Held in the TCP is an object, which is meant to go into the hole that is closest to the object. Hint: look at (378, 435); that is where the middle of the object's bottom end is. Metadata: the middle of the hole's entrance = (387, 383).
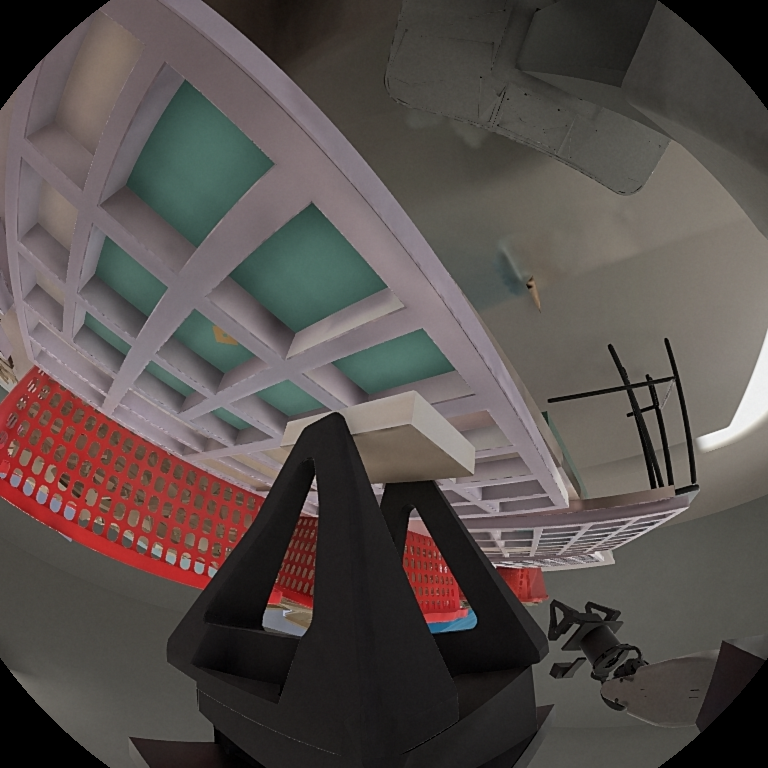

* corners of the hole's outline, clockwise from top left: (302, 373), (422, 327), (475, 394), (363, 419)
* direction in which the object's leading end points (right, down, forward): [0.16, -0.82, 0.55]
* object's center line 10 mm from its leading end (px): (373, 463)
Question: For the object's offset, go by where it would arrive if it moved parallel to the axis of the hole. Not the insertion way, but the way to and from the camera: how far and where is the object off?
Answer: 8.2 mm too close to the camera
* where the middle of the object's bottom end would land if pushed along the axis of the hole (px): (389, 371)
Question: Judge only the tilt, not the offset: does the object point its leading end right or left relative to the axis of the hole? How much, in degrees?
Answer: 1.0 deg right
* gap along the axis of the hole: 2.63 cm
